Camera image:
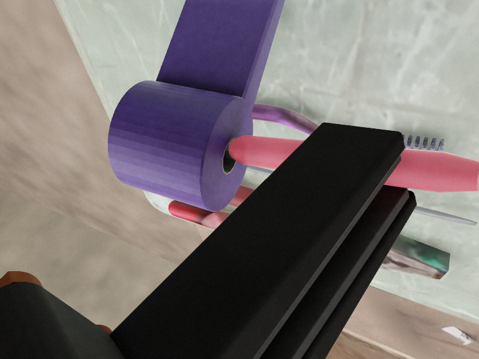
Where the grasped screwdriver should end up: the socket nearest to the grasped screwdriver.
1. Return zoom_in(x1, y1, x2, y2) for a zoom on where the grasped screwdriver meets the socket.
zoom_in(220, 100, 320, 200)
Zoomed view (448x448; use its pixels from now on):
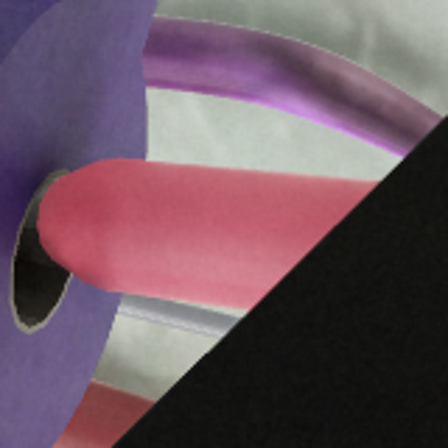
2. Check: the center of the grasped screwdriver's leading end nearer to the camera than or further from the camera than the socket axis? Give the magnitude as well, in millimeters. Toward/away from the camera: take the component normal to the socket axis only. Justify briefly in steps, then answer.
Leading end at (69, 219), socket at (47, 251)
Gap along the axis ≈ 1.4 mm
Pushed straight in, it lands at (52, 215)
Its miss has a component of 3.6 px nearer to the camera
Scale that way ≈ 4.85 px/mm
Offset = 3.6 / 4.85 = 0.7 mm
Answer: 0.7 mm nearer
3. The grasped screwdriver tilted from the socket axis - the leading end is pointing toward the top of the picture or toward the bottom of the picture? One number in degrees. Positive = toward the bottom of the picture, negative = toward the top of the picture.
+4
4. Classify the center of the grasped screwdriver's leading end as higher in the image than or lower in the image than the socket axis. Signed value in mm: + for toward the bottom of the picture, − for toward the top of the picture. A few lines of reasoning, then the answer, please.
Leading end at (69, 219), socket at (47, 251)
Gap along the axis ≈ 1.4 mm
Pushed straight in, it lands at (52, 215)
Its miss has a component of 36.7 px toward the top of the picture
Scale that way ≈ 12.88 px/mm
Offset = 36.7 / 12.88 = 2.8 mm
Answer: -2.8
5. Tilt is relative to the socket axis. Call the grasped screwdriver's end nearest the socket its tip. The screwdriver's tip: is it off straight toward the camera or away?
Away, by 23°.
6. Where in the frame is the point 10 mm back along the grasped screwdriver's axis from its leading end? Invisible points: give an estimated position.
(166, 231)
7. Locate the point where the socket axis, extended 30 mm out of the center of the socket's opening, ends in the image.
(425, 345)
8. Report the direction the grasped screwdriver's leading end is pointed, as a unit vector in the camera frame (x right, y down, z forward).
[-0.71, -0.15, 0.68]
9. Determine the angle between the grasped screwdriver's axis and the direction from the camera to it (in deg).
45
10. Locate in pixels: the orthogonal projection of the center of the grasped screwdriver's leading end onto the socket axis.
(64, 255)
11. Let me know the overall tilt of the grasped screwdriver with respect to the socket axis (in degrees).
24
